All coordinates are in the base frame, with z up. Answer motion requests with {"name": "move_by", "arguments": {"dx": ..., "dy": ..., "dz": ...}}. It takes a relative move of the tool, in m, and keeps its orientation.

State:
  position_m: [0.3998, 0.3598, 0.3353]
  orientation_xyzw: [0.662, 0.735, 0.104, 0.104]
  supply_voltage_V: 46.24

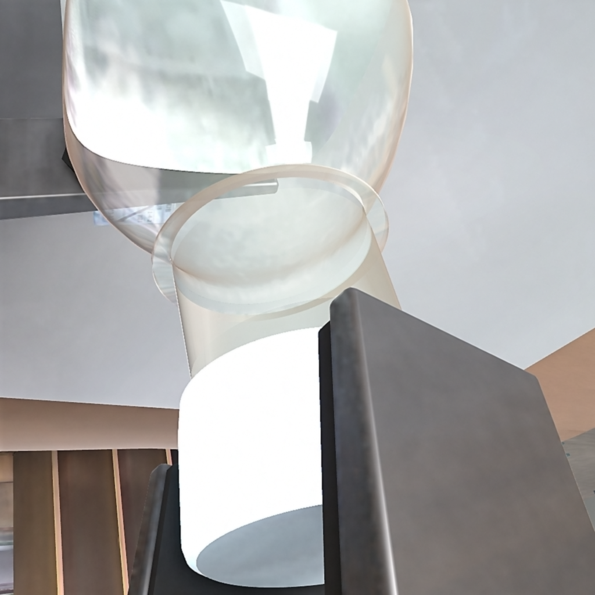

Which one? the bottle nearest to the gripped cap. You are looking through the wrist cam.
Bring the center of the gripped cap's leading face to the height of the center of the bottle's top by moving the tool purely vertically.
{"name": "move_by", "arguments": {"dx": 0.0000, "dy": 0.0000, "dz": -0.0067}}
